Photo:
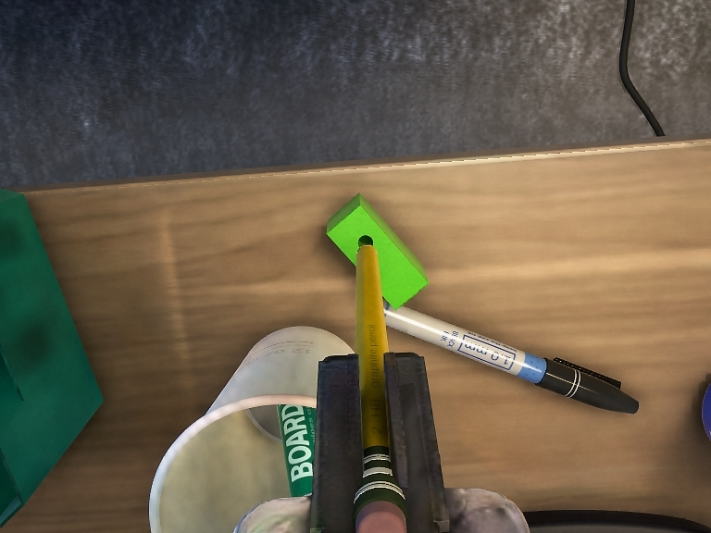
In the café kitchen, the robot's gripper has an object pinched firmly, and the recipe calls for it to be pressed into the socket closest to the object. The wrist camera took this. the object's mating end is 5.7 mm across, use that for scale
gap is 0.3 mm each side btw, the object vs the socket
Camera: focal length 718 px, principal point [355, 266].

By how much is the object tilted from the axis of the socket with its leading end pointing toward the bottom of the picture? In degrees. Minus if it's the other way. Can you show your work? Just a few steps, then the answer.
Leading end at [366, 244]
50 mm back along its center line: [368, 280]
If it were straight, that would be at [369, 282]
The difference has a component of 2.5 px toward the top of the picture
At about 3.14 px/mm, that's 2.5 / 3.14 = 0.8 mm
Its tail end leans asin(0.8 / 50) = 1° that way, so its leading end points toward the bottom of the picture
=> +1
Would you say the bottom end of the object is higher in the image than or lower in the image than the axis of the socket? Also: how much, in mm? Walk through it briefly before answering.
Leading end at [366, 244], socket at [365, 242]
Gap along the axis ≈ 26.3 mm
Pushed straight in, it lands at [365, 229]
Its miss has a component of 12.9 px toward the top of the picture
Scale that way ≈ 2.39 px/mm
Offset = 12.9 / 2.39 = 5.4 mm
=> higher, 5.4 mm
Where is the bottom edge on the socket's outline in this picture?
[365, 250]
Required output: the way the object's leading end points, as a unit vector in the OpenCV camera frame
[0.00, -0.24, 0.97]
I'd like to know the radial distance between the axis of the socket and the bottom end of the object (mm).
5.4 mm
